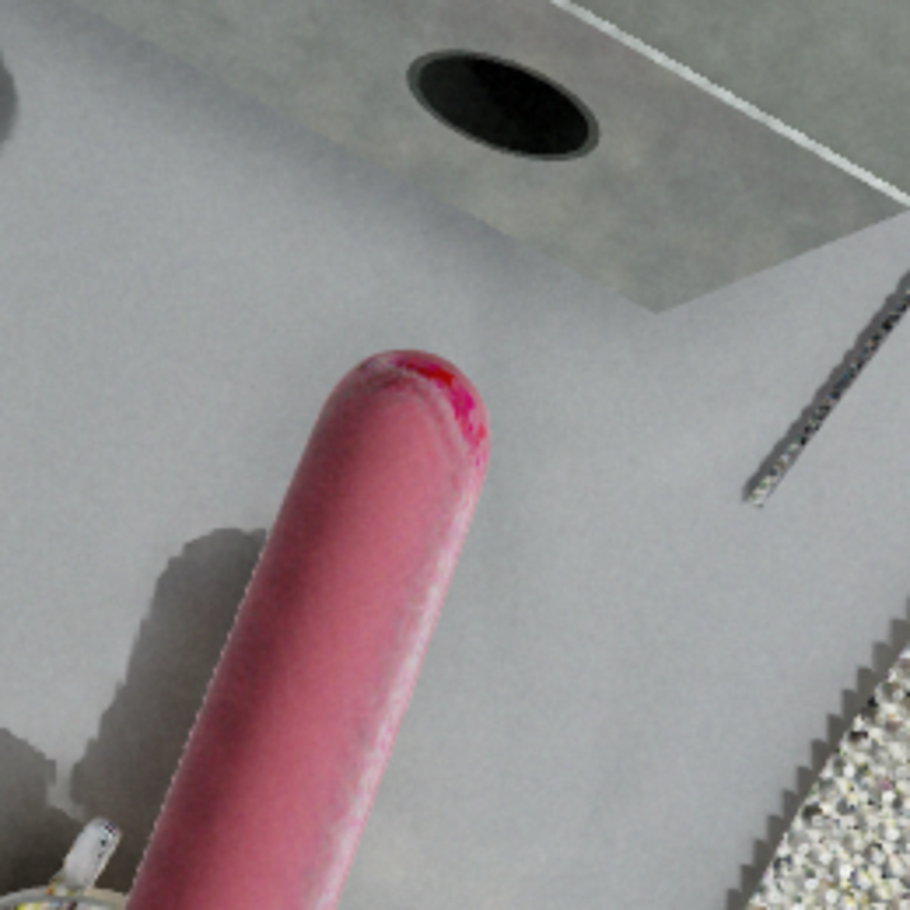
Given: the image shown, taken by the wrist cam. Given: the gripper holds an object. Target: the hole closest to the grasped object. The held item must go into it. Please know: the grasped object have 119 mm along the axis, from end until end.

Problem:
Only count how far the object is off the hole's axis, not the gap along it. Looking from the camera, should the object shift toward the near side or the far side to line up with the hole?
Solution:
Near side

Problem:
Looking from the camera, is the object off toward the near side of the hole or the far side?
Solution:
Far side

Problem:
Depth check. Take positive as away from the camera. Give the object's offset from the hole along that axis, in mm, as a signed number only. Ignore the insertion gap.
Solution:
+1.8

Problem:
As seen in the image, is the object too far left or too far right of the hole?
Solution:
Too far right

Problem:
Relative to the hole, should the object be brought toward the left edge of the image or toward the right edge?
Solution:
It should be brought toward the left edge.

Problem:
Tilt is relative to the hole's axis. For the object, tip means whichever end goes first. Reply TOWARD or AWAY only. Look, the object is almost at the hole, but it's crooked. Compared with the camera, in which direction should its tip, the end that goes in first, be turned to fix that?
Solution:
TOWARD

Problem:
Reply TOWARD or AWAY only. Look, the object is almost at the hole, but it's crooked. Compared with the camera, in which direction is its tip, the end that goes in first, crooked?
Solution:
AWAY

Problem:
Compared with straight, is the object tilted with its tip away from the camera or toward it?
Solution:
It's tilted with its tip away from the camera.
